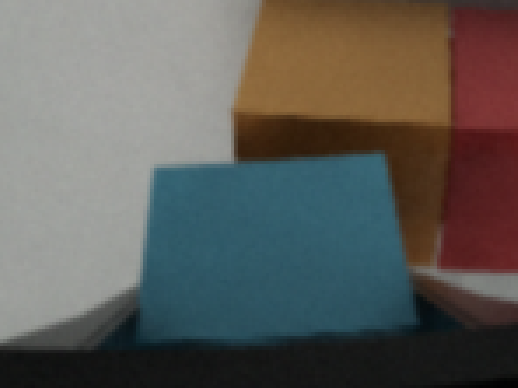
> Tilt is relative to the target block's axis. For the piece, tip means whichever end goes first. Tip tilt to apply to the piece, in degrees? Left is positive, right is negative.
-9°
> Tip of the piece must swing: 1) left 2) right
2
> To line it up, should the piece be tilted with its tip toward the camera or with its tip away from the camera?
Tilt it 5° with its tip toward the camera.
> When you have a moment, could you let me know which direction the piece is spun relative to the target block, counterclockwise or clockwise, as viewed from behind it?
Counterclockwise
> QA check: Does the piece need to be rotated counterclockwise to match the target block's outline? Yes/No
No
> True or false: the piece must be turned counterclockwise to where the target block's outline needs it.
False
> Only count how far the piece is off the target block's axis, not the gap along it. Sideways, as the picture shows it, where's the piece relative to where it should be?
Too far left
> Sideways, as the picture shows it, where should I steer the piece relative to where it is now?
Further right
